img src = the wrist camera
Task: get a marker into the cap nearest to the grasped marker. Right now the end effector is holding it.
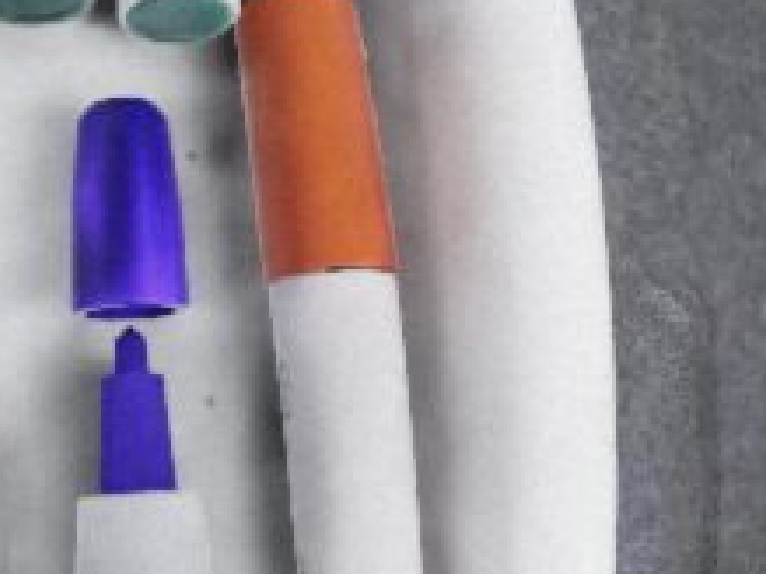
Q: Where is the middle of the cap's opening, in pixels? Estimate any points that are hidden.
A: (130, 313)
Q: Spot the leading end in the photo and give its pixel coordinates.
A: (129, 325)
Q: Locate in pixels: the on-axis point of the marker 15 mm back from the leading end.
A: (135, 440)
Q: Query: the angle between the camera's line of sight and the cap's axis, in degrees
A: 81.1
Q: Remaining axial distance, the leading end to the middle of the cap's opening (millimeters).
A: 1.6 mm
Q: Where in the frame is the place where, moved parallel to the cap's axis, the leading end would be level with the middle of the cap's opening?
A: (129, 313)
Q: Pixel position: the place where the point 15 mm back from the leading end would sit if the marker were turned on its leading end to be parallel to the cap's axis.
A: (135, 440)
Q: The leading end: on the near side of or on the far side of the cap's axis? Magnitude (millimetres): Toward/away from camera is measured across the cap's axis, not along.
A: Can't tell exactly from this view: probably between 7.0 mm to the near side and 6.0 mm to the far side. A closer look or another angle would help.
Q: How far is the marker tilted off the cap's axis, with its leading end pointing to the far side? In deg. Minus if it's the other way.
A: 5.9
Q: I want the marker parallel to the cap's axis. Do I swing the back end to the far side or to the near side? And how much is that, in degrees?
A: 5.9 degrees to the far side
